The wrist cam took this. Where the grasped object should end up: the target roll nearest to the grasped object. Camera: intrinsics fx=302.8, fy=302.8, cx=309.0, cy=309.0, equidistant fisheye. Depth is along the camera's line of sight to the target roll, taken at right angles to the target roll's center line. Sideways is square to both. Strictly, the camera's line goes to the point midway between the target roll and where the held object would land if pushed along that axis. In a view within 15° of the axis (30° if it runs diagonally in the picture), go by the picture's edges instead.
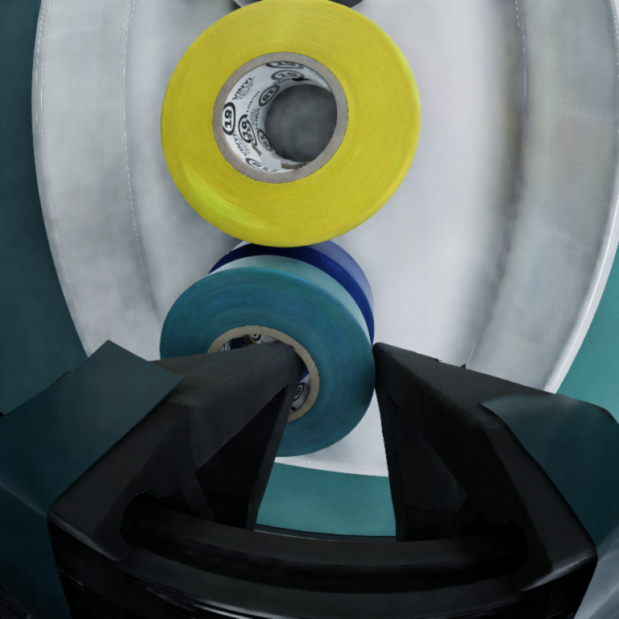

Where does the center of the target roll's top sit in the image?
(280,330)
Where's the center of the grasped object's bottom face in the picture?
(271,352)
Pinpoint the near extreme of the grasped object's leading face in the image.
(312,265)
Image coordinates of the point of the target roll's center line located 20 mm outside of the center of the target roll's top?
(266,360)
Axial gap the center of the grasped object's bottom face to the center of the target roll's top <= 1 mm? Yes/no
No
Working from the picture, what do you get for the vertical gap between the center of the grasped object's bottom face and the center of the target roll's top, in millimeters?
15.0 mm
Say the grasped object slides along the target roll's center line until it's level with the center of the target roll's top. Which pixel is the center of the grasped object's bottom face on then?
(281,331)
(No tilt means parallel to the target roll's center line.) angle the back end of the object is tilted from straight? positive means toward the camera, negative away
+10°
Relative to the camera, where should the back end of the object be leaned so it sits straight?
Away from the camera
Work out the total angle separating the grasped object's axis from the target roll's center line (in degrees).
10°
